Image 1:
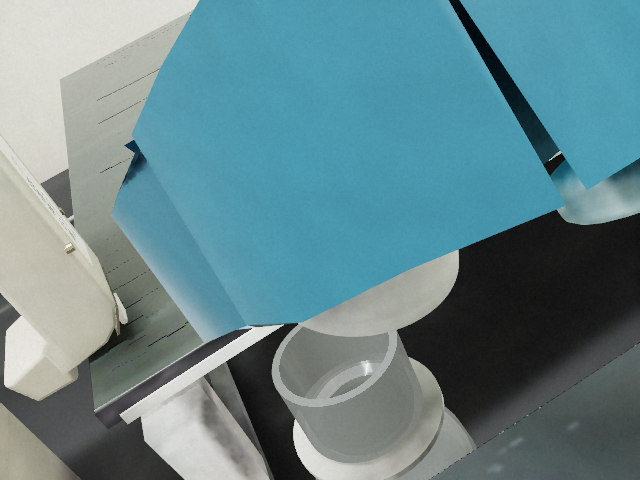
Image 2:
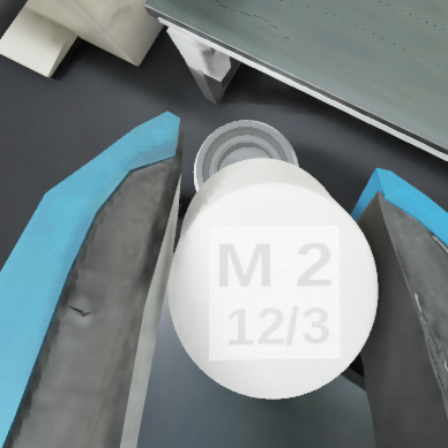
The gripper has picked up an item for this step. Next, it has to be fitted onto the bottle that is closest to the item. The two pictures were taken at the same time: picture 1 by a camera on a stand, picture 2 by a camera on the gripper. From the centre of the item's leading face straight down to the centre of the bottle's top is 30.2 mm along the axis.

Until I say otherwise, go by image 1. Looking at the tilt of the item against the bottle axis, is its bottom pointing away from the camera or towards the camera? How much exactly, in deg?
8° away
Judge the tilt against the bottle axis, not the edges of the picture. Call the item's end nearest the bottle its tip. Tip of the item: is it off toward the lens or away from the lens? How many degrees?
Away from the lens, 8°
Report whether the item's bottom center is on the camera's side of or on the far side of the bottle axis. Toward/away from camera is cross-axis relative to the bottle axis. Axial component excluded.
Camera's side
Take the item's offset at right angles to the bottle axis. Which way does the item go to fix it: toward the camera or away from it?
Away from the camera, 12.0 mm.
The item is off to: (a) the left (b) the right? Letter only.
b
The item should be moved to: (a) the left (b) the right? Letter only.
a
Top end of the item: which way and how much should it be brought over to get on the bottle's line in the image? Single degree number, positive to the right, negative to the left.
-10°
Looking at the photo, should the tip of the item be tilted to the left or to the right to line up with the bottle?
To the right.
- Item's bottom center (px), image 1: [362, 264]
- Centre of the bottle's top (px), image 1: [332, 351]
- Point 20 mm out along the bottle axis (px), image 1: [304, 296]
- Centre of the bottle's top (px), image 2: [245, 169]
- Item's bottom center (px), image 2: [261, 238]
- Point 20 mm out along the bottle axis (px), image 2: [244, 166]
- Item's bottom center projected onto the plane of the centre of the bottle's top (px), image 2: [259, 226]
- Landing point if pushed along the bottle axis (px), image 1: [401, 354]
